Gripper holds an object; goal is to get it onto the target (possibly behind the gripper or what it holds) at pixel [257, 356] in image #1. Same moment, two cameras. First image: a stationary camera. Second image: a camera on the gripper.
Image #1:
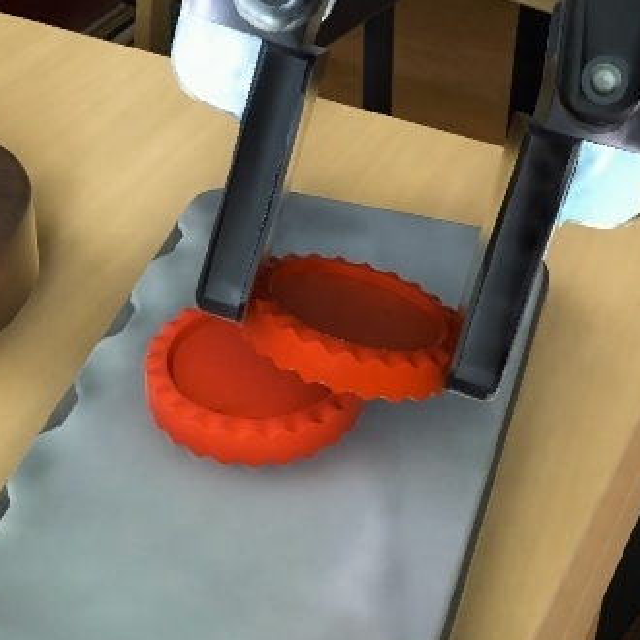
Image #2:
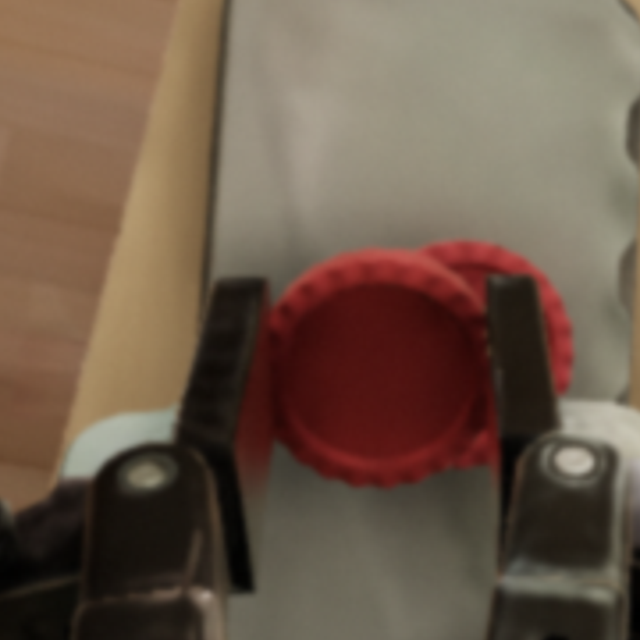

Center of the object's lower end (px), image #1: [346, 343]
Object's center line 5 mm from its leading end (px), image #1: [355, 312]
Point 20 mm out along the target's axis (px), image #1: [256, 243]
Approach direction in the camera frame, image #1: [-0.03, 0.83, 0.56]
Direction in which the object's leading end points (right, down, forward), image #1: [-0.27, 0.90, 0.35]
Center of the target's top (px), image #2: [466, 355]
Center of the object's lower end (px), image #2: [380, 359]
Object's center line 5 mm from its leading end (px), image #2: [378, 373]
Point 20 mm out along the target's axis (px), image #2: [500, 371]
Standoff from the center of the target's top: 5 mm
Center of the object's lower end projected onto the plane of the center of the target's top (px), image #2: [374, 355]
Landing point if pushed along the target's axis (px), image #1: [345, 372]

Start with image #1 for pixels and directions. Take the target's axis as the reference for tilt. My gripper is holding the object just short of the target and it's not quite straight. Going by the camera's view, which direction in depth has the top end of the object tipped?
Away from the camera

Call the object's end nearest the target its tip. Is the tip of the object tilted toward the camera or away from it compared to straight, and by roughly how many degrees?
Toward the camera, 12.8°

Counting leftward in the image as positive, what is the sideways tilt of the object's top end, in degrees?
-14.0°

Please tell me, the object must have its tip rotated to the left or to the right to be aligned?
To the right.

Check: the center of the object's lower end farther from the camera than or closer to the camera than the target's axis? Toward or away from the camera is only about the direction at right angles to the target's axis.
Closer

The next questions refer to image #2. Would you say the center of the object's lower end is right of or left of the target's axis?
Left

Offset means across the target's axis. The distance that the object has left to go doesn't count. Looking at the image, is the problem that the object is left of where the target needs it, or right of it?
It's left of it.
